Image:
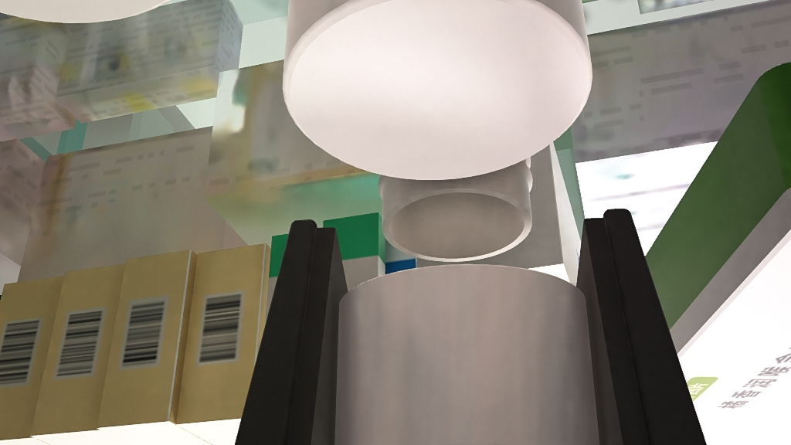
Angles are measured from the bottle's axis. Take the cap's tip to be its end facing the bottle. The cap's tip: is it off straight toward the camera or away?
Toward, by 5°.
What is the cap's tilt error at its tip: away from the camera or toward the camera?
The tip is off by 5° toward the camera.
